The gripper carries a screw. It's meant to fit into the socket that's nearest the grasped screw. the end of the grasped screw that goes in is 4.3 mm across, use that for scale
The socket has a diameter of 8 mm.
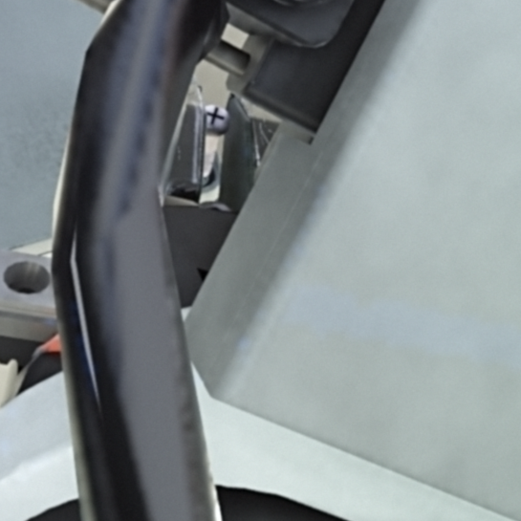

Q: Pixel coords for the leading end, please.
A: (201,170)
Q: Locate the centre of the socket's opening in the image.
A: (200,170)
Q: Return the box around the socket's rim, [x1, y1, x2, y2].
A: [183, 153, 217, 188]
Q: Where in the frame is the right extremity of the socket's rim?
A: (217,170)
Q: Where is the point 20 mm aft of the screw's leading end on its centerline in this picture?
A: (212,125)
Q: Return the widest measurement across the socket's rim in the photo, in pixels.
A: 35 px
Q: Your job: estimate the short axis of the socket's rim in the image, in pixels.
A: 34 px
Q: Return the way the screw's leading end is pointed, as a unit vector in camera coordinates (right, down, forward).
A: [-0.15, 0.48, 0.87]
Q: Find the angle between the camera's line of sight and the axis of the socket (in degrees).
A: 9.0°
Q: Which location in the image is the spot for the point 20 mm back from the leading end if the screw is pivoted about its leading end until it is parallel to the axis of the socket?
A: (203,156)
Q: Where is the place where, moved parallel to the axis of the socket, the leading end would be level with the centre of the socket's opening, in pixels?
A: (200,172)
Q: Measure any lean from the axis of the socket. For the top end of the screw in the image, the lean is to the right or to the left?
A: right
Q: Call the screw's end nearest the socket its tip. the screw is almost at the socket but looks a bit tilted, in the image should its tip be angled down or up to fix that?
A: its tip should be angled up.
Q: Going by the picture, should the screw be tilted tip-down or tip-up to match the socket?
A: tip-up
